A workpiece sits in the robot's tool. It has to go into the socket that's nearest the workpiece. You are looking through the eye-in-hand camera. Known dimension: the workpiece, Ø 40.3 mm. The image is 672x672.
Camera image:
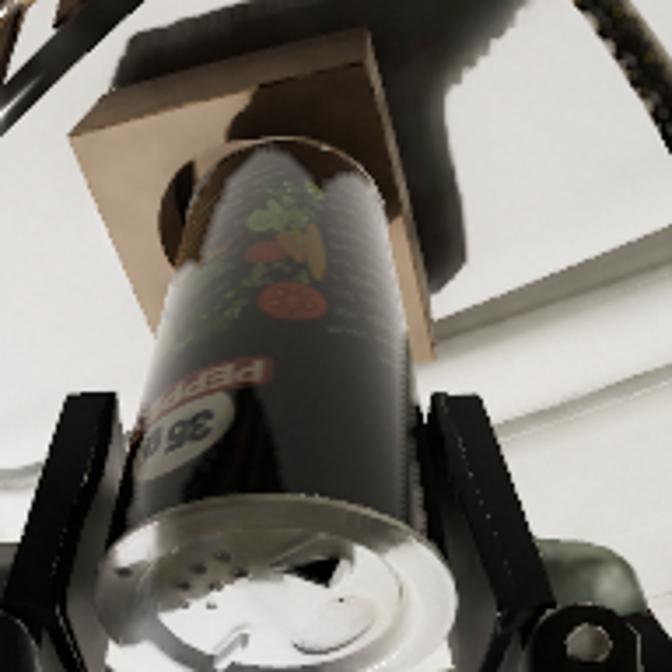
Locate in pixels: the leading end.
(286, 228)

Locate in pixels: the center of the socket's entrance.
(256, 233)

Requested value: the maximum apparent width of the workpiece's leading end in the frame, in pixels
199 px

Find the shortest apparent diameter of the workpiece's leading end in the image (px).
176 px

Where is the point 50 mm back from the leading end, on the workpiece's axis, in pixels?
(281, 385)

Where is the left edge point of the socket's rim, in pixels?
(159, 211)

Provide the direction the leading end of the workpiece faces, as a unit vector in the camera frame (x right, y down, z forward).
[0.03, -0.51, 0.86]

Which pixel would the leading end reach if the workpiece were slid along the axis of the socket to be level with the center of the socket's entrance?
(291, 202)

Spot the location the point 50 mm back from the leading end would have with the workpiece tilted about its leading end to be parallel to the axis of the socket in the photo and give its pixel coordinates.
(254, 391)

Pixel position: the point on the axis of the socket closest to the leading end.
(249, 261)

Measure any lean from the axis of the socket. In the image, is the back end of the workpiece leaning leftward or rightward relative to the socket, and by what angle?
Rightward, 4°

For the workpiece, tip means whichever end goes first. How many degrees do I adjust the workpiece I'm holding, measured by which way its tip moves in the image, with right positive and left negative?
4°

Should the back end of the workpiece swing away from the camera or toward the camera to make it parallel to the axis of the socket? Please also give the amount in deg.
Away, 3 degrees

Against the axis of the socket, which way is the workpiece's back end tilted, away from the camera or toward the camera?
Toward

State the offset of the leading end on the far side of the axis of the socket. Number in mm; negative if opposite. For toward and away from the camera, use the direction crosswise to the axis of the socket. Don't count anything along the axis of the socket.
-9

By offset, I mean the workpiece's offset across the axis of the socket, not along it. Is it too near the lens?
Yes
